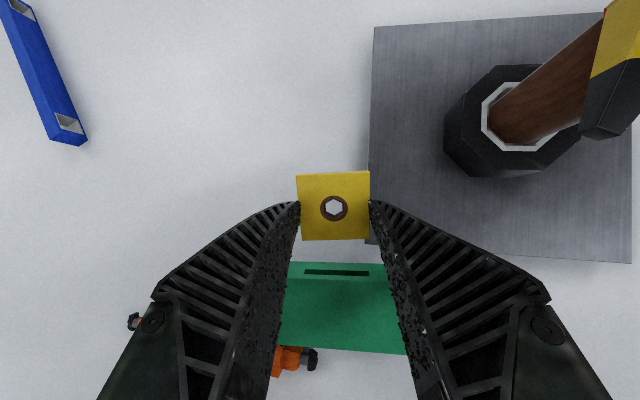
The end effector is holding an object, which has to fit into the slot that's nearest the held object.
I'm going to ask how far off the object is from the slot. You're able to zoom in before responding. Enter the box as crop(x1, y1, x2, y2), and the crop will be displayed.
crop(250, 130, 430, 310)
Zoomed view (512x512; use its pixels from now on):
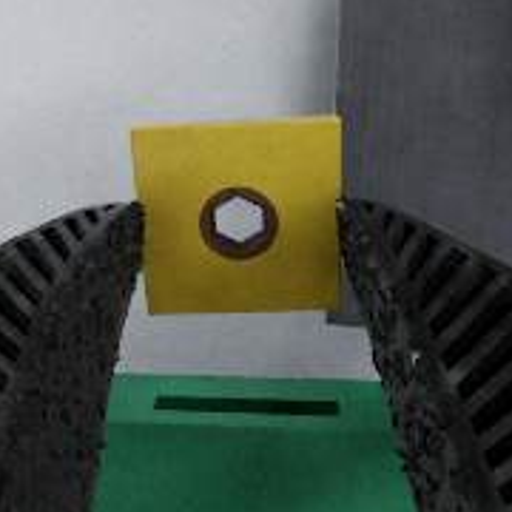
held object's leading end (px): (242, 308)
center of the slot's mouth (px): (245, 405)
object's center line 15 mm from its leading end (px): (238, 213)
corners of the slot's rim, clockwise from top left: (157, 395), (339, 401), (340, 416), (152, 410)
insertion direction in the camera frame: [0.06, 0.96, 0.28]
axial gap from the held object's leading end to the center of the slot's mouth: 16.6 mm
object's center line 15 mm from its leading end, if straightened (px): (238, 211)
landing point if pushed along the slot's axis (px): (247, 406)

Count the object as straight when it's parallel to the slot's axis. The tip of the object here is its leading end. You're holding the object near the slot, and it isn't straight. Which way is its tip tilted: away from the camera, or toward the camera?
away

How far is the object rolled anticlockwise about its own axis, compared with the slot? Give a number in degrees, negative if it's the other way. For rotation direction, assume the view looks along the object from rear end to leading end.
+5

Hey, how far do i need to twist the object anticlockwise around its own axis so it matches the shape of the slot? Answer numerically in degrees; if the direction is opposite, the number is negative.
-5

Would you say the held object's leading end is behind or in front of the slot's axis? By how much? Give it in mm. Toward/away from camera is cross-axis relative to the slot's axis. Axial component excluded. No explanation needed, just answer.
0.2 mm in front

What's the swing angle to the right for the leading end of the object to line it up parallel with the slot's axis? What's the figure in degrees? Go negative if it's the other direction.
0
